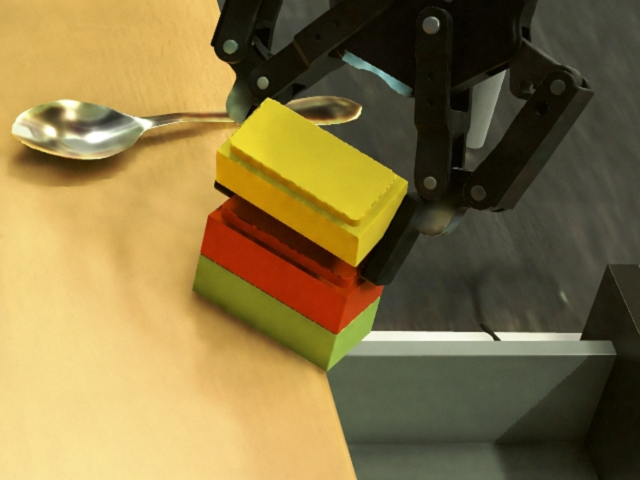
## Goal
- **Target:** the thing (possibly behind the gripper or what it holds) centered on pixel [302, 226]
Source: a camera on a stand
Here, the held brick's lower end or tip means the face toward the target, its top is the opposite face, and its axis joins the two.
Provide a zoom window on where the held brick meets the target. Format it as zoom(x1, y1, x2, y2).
zoom(170, 50, 490, 370)
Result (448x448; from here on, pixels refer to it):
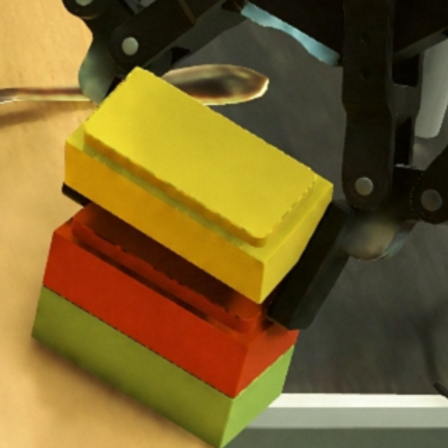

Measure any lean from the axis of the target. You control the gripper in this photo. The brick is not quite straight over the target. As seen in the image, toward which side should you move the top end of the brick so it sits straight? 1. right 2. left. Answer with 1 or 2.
1

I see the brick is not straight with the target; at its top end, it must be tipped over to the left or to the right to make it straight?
It must be tipped to the right.

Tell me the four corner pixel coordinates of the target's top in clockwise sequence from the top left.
(67, 217), (124, 174), (302, 277), (248, 324)

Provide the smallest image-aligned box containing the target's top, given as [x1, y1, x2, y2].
[67, 174, 302, 324]

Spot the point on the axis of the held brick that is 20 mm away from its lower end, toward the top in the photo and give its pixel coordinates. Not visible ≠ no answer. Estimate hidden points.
(199, 160)

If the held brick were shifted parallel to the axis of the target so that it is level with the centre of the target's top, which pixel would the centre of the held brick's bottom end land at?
(185, 247)

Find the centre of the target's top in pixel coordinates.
(185, 247)

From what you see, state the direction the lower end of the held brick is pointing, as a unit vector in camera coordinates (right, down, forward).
[-0.05, 0.57, 0.82]

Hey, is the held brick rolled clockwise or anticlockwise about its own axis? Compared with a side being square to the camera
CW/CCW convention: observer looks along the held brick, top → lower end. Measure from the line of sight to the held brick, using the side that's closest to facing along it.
Clockwise

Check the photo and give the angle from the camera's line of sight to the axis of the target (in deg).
51.4°

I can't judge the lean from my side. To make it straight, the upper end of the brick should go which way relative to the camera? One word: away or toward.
away

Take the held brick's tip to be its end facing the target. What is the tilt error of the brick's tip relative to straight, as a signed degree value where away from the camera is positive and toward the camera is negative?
+16.8°

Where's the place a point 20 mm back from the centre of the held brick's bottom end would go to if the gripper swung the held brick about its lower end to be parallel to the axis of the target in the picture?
(210, 146)

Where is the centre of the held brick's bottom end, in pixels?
(195, 205)
